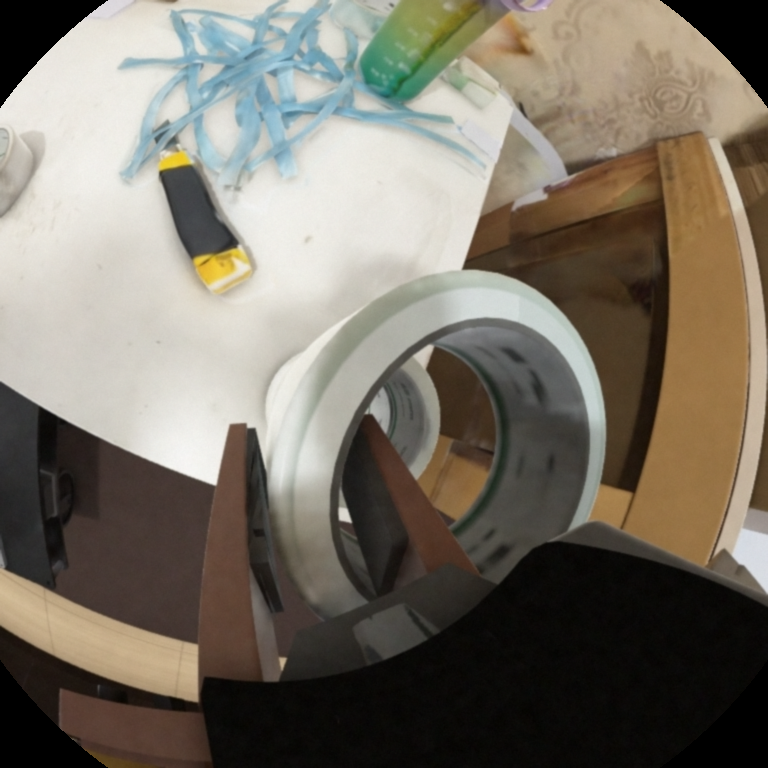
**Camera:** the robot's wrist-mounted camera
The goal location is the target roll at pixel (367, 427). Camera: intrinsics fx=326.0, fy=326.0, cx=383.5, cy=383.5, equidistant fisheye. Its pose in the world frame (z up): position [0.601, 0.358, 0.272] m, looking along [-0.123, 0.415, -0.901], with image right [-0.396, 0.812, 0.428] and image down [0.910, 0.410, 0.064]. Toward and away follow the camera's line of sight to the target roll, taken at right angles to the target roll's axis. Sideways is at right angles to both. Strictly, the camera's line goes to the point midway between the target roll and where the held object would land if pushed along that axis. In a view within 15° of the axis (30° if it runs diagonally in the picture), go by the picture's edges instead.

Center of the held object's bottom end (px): [414, 450]
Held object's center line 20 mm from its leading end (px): [442, 463]
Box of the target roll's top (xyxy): [278, 338, 440, 509]
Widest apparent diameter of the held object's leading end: 274 px
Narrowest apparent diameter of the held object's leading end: 246 px
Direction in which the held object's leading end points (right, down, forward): [-0.36, -0.03, 0.93]
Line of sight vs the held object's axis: 29°
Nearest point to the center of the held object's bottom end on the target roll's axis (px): [445, 464]
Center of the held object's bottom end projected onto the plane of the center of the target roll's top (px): [344, 416]
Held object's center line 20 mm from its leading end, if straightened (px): [446, 464]

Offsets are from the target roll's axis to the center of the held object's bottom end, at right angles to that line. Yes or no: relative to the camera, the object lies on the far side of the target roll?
No

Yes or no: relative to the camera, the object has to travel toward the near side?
No

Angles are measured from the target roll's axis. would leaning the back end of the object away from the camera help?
yes

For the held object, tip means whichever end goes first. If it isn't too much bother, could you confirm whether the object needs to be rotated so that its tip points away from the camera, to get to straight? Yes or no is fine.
No

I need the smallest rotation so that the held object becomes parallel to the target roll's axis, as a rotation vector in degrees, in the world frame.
[-5, 0, 0]

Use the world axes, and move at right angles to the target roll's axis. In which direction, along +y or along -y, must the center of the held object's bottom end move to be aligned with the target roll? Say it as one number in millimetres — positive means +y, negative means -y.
17
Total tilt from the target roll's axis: 5°
